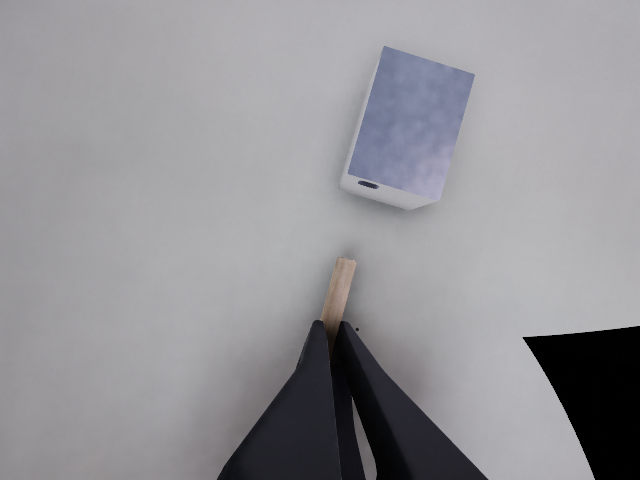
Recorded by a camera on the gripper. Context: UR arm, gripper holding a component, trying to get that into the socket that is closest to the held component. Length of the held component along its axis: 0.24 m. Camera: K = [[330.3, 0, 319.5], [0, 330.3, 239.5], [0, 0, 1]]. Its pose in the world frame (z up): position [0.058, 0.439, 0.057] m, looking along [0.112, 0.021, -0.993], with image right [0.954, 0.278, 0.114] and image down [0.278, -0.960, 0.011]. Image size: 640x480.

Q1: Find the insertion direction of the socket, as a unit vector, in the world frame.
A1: [0.00, 1.00, 0.00]

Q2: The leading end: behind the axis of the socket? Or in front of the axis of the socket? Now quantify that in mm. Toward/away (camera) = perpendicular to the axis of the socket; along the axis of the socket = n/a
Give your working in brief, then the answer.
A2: Leading end at [347, 258], socket at [368, 184]
Gap along the axis ≈ 29.7 mm
Pushed straight in, it lands at [367, 186]
Its miss has a component of 1.4 px away from the viewer
Scale that way ≈ 0.56 px/mm
Offset = 1.4 / 0.56 = 2.5 mm
=> Behind, 2.5 mm

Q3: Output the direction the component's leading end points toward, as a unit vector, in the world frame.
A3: [-0.02, 1.00, -0.01]

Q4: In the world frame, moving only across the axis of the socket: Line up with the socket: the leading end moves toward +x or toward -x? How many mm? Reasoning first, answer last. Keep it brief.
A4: Move to the right ≈ 0.1 mm, along [0.98, 0.00, 0.21]
Move away from the viewer ≈ -2.5 mm, along [0.21, 0.00, -0.98]
x: 0.1 × 0.98 + -2.5 × 0.21 = -0.4 mm
=> -x, 0.4 mm

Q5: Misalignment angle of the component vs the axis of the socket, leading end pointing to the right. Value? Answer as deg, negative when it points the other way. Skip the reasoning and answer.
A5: -1

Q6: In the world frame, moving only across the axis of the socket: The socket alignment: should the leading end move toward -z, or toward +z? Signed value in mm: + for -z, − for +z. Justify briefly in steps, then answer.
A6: Move to the right ≈ 0.1 mm, along [0.98, 0.00, 0.21]
Move away from the viewer ≈ -2.5 mm, along [0.21, 0.00, -0.98]
z: 0.1 × 0.21 + -2.5 × -0.98 = 2.5 mm
=> -2.5

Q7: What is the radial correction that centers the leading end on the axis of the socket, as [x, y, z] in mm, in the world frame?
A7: [-0.4, 0.0, 2.4]
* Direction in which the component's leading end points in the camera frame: [0.26, -0.96, 0.03]
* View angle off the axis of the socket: 77 degrees
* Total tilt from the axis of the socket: 1 degree
